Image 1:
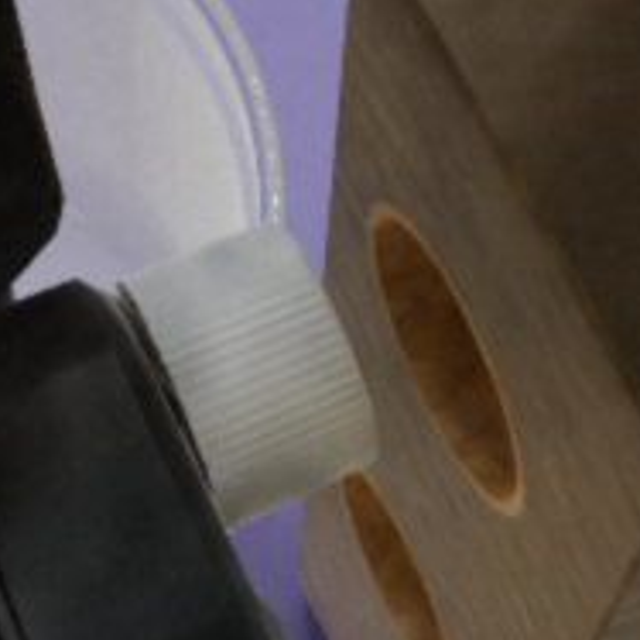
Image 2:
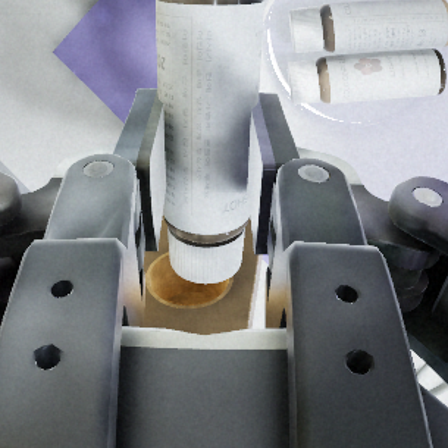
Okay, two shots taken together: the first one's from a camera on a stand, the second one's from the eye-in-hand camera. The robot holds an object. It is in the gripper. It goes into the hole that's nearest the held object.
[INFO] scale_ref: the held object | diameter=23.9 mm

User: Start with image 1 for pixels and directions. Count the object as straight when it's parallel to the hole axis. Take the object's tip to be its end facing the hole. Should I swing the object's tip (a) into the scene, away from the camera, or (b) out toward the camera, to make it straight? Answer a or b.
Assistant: a

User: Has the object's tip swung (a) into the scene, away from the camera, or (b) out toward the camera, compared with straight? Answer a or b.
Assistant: b

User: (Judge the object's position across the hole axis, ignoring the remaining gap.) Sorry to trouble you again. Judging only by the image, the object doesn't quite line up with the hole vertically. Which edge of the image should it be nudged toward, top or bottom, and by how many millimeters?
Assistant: Bottom, 5 mm

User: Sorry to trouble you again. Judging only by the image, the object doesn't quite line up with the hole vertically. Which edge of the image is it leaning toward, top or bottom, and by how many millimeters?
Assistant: Top, 5 mm

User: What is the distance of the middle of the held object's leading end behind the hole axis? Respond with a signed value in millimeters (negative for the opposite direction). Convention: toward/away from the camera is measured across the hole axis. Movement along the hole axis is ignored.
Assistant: 1
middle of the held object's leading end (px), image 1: (326, 338)
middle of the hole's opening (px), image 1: (442, 359)
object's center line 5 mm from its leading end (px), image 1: (269, 363)
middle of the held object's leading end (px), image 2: (205, 260)
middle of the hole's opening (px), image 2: (189, 276)
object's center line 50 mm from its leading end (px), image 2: (208, 98)
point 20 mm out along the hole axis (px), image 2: (186, 224)
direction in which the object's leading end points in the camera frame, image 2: [-0.01, 0.84, 0.54]
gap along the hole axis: 8 mm
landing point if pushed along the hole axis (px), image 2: (205, 279)
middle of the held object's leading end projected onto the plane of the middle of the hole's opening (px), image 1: (413, 300)
